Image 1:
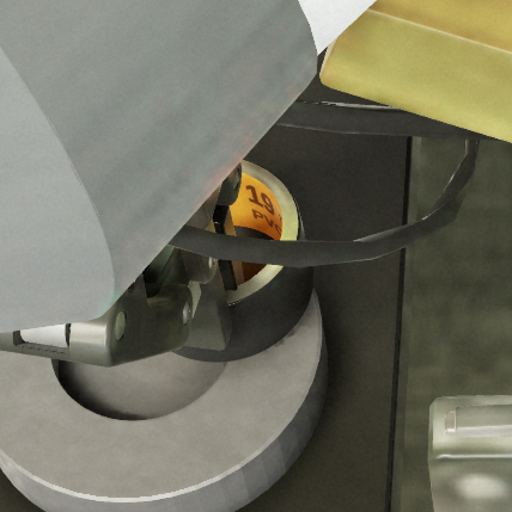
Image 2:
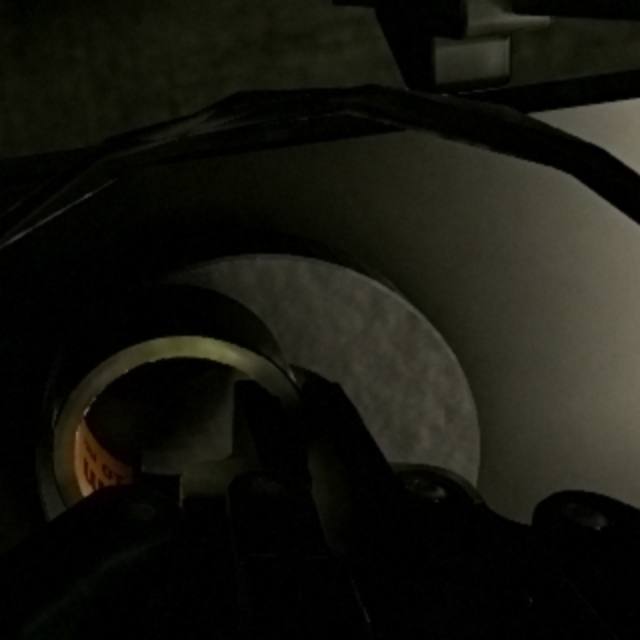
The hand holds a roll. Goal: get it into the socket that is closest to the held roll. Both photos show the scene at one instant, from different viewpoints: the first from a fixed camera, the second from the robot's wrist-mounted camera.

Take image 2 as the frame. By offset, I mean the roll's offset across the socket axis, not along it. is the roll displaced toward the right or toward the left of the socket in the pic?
toward the left
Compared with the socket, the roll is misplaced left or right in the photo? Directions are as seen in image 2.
Left
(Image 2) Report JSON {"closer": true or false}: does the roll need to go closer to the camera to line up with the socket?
{"closer": false}
